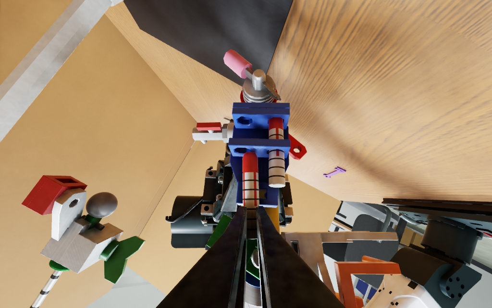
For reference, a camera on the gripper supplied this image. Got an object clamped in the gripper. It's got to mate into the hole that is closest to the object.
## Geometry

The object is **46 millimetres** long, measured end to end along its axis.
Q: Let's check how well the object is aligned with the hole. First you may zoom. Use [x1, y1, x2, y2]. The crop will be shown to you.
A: [210, 110, 310, 210]
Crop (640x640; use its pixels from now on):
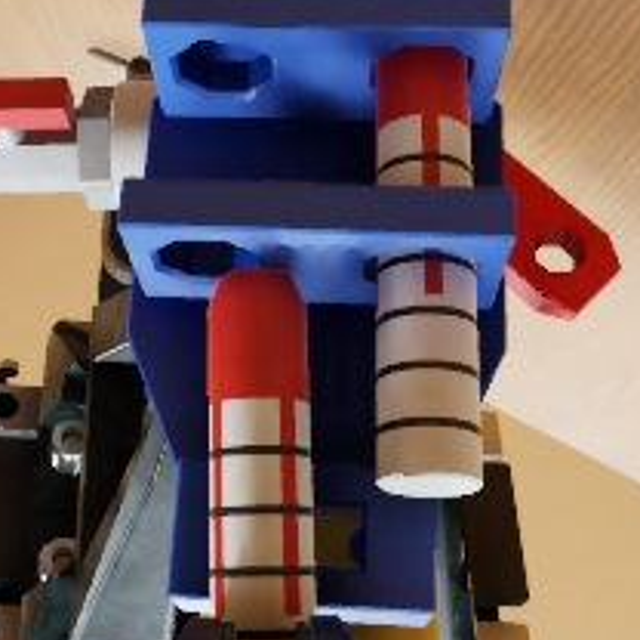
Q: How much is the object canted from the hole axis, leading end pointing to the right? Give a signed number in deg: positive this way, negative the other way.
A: -4.2
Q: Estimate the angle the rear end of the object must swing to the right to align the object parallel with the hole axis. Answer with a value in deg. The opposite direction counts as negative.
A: -4.2
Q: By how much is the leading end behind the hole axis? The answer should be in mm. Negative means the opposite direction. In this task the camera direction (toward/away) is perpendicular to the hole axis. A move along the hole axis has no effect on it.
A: -2.0
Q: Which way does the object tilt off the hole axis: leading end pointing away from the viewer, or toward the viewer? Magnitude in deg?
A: toward, 6.5 deg
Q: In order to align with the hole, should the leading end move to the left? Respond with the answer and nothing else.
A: yes
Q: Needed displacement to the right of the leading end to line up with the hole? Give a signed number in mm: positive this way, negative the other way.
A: -4.5
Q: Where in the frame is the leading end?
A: (256, 276)
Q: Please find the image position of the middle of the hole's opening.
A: (208, 263)
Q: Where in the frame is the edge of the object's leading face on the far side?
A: (254, 287)
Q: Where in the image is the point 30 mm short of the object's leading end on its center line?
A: (263, 615)
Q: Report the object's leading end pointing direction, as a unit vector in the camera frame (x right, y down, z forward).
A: [-0.01, -0.97, 0.26]
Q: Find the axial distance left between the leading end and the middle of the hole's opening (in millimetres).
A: 1.9 mm
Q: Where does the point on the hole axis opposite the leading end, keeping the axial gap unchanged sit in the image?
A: (207, 281)
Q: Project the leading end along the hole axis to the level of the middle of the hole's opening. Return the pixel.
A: (257, 257)
